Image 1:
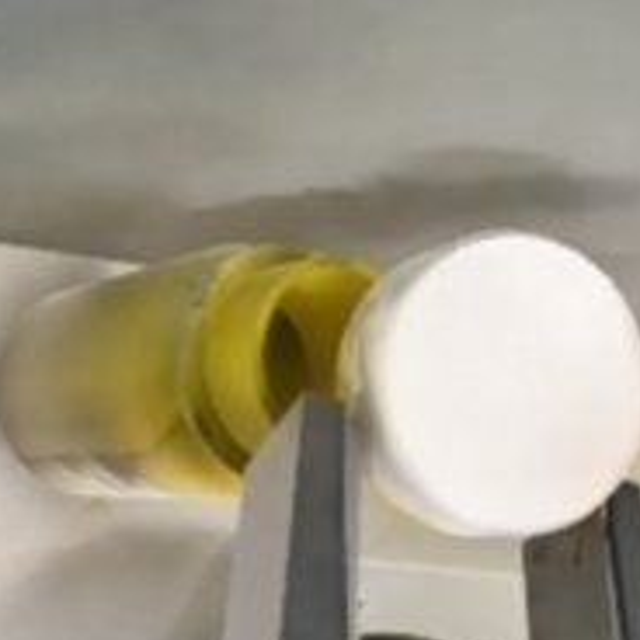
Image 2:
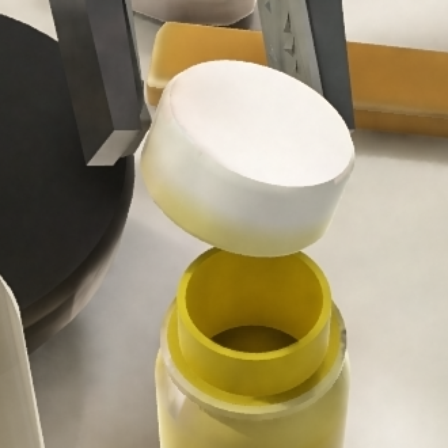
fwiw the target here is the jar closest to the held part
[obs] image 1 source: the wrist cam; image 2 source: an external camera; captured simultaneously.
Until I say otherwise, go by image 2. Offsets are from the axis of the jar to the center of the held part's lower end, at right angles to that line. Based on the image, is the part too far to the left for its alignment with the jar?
Yes
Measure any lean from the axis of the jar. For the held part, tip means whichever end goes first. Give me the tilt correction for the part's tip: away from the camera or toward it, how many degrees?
Away from the camera, 9°
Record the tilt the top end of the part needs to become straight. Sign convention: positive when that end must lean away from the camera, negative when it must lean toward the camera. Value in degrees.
-9°
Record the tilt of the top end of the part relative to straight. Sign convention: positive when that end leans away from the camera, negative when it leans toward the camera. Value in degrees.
9°
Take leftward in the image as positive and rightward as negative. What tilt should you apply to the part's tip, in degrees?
-17°
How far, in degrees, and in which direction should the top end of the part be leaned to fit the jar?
17° to the left
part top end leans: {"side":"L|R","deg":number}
{"side":"R","deg":17}
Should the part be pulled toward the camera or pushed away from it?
pulled
